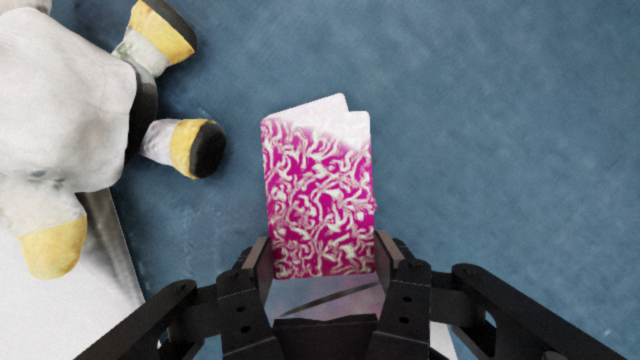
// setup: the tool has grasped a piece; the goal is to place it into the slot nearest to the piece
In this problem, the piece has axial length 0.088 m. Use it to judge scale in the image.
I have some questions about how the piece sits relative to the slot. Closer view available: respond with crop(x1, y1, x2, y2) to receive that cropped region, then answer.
crop(170, 60, 470, 360)
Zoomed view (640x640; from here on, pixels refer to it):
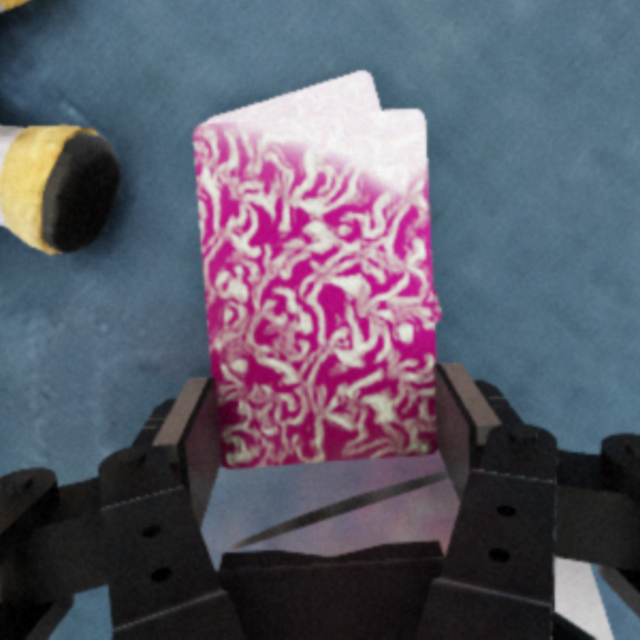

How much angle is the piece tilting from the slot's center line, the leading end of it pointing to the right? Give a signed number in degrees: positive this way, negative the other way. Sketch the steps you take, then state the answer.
Leading end at x=330, y=461
50 mm back along its center line: x=317, y=269
If it were straight, that would be at x=265, y=279
The difference has a component of 52.7 px to the right
At about 3.99 px/mm, that's 52.7 / 3.99 = 13.2 mm
Its rear end leans asin(13.2 / 50) = 15° that way, so its leading end points to the left
Answer: -15

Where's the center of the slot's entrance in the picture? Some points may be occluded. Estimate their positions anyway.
x=346, y=505

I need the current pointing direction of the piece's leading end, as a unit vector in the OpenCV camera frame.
[0.06, 0.99, 0.08]

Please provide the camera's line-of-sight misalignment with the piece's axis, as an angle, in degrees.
66

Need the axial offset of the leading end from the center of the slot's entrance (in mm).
12.2

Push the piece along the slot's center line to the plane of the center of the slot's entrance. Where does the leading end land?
x=345, y=504

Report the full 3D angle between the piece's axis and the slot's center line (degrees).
15
